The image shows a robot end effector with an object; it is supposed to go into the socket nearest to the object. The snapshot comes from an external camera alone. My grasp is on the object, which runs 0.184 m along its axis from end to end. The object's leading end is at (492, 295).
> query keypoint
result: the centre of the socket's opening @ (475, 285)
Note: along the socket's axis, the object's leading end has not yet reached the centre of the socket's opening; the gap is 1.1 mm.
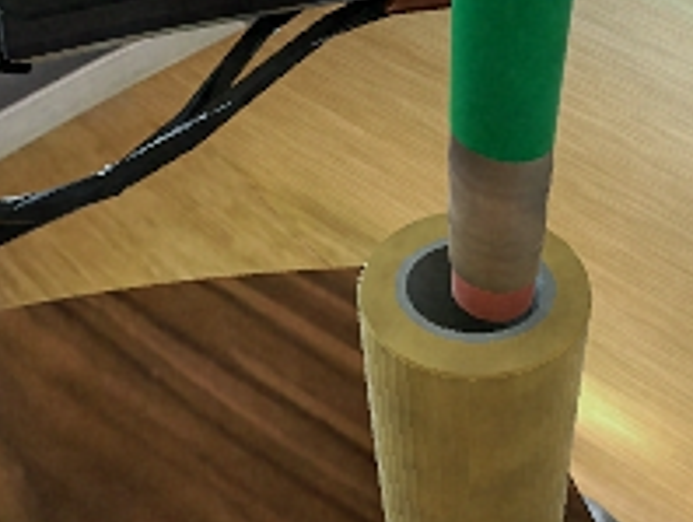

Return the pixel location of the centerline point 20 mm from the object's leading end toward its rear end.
(502, 168)
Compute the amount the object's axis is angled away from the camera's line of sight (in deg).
36°
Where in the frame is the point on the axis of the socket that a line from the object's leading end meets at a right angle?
(475, 277)
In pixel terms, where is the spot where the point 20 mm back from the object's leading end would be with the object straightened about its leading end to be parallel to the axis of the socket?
(498, 147)
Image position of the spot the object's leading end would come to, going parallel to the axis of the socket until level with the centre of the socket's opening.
(492, 303)
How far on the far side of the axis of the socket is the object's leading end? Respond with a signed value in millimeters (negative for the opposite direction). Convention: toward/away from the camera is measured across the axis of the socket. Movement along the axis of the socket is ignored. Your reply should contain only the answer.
-3
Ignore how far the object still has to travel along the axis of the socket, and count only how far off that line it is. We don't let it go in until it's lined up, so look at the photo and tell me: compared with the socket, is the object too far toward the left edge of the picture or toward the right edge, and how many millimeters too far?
Toward the right edge, 2 mm
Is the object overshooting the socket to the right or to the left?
right
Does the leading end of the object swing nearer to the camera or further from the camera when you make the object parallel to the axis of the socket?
Nearer
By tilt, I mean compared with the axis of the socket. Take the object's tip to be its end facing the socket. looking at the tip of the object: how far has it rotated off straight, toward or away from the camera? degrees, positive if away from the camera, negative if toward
+8°
